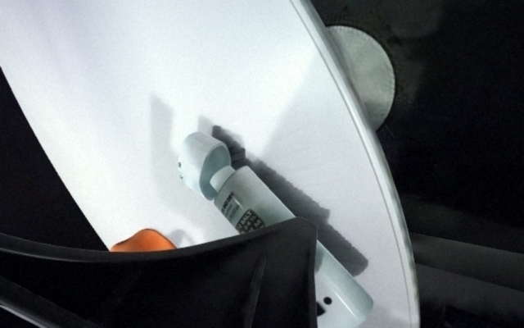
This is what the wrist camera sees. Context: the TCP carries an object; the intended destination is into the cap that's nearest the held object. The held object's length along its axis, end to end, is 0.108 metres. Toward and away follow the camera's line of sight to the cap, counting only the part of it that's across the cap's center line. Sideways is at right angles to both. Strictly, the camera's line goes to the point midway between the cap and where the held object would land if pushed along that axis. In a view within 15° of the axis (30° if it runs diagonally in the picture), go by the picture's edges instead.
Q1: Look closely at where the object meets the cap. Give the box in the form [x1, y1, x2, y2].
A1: [170, 110, 330, 270]
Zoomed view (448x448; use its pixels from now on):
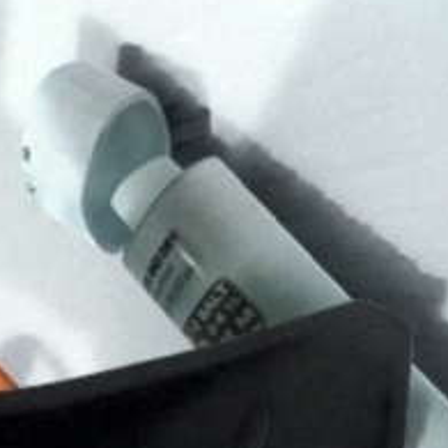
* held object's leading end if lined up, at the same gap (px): (141, 184)
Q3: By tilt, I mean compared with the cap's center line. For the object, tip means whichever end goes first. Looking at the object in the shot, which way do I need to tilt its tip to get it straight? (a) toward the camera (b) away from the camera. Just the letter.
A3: b
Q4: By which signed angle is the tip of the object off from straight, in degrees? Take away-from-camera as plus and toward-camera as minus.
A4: -9.6°
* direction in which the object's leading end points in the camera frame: [-0.67, -0.68, 0.30]
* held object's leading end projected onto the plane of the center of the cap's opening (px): (129, 175)
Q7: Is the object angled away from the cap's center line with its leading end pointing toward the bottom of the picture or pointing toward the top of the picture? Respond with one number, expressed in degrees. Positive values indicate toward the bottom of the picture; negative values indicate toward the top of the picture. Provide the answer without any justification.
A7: -16.8
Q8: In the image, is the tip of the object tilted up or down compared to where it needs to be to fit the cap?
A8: up
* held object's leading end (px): (142, 182)
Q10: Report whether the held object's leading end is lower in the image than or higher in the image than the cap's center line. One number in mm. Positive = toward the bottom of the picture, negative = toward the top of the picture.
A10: -0.4
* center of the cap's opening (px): (129, 177)
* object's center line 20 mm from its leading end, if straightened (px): (206, 219)
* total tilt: 19.3 degrees
